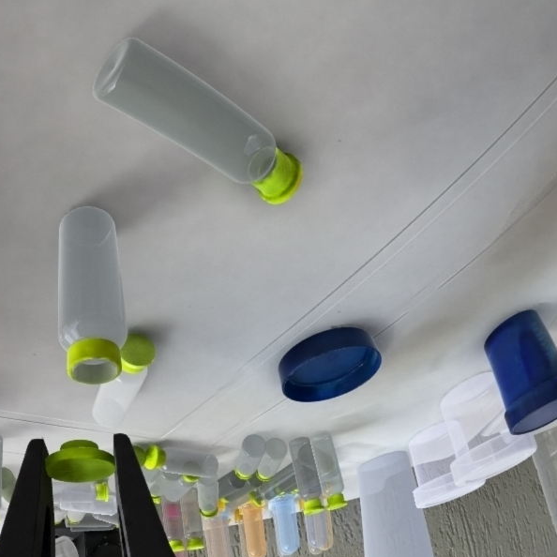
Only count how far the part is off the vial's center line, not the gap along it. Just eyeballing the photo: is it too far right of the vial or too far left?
It's too far left.

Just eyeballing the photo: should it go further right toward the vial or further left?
It should go further right.

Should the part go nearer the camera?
Yes

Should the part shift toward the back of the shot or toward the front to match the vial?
Toward the front
